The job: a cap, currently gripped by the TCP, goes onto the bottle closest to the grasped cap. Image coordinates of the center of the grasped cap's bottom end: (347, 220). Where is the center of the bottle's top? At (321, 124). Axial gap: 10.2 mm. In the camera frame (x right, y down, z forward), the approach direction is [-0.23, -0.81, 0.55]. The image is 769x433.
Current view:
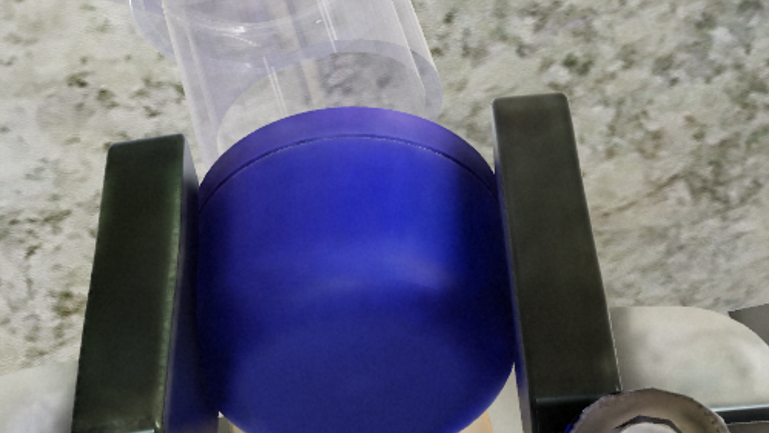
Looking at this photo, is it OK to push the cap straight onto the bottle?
Not yet. Swing the cap's back end 10 degrees right and 13 degrees away from the camera, pivoting on its leading end. Shift the cap 2.6 mm toward the camera. Then guide it straight on.

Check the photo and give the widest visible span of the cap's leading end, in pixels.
312

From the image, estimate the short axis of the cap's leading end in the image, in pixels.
215

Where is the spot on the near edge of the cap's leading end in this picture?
(318, 106)

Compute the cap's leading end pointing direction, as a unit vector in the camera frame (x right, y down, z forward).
[-0.01, -0.72, 0.70]

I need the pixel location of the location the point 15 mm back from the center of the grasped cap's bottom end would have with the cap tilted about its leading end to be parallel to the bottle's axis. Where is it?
(388, 351)

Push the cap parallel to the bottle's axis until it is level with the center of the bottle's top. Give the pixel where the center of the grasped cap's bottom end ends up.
(322, 140)

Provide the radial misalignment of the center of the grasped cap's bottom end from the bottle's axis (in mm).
2.7
